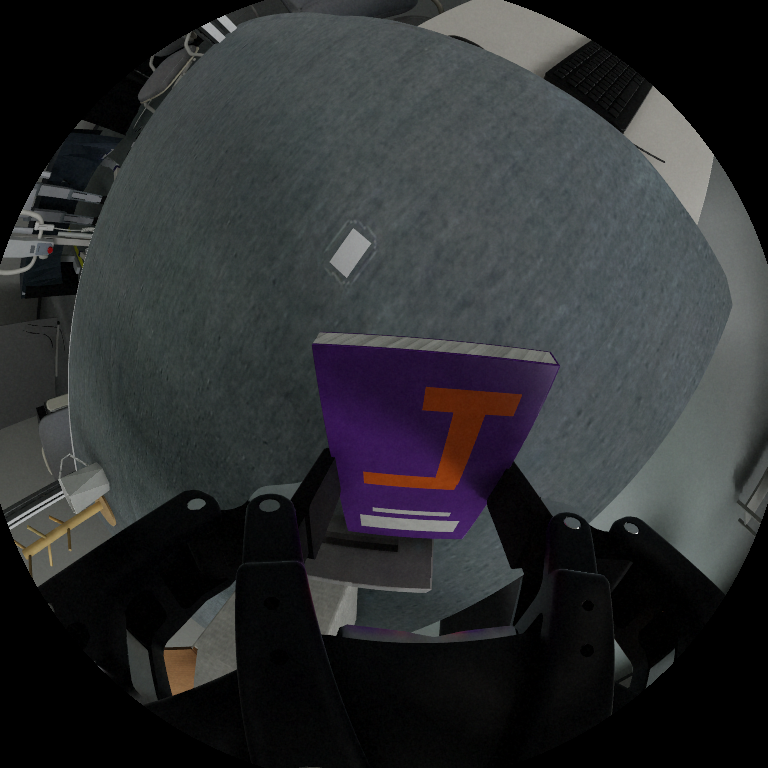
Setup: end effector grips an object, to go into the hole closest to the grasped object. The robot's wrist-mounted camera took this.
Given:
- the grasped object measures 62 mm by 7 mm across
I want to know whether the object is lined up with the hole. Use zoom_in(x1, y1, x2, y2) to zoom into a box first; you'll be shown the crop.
zoom_in(180, 180, 580, 580)
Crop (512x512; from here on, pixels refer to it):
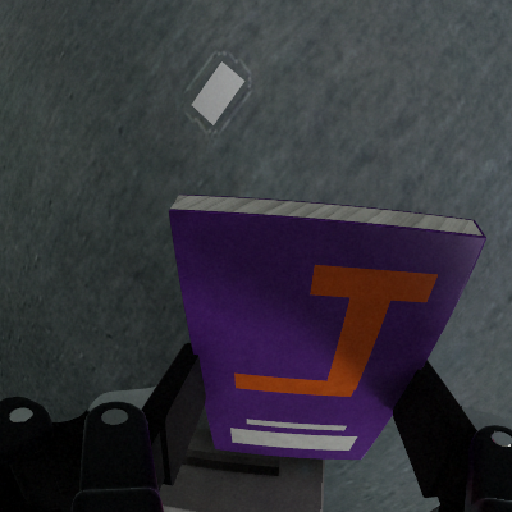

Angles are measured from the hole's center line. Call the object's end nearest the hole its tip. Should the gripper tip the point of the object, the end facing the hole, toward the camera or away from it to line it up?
Away from it

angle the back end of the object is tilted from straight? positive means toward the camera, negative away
-5°

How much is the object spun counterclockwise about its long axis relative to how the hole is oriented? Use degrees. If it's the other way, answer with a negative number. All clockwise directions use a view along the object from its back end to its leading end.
0

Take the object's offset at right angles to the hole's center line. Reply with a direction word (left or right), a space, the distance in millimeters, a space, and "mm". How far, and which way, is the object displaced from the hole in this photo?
right 35 mm

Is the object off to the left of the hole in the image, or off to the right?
It's off to the right.
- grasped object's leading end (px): (289, 449)
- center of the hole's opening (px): (207, 460)
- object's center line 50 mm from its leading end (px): (302, 391)
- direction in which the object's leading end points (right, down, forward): [-0.02, 0.79, 0.62]
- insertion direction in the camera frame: [0.02, 0.73, 0.69]
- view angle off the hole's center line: 17 degrees
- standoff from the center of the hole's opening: 8 mm
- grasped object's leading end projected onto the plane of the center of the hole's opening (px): (288, 454)
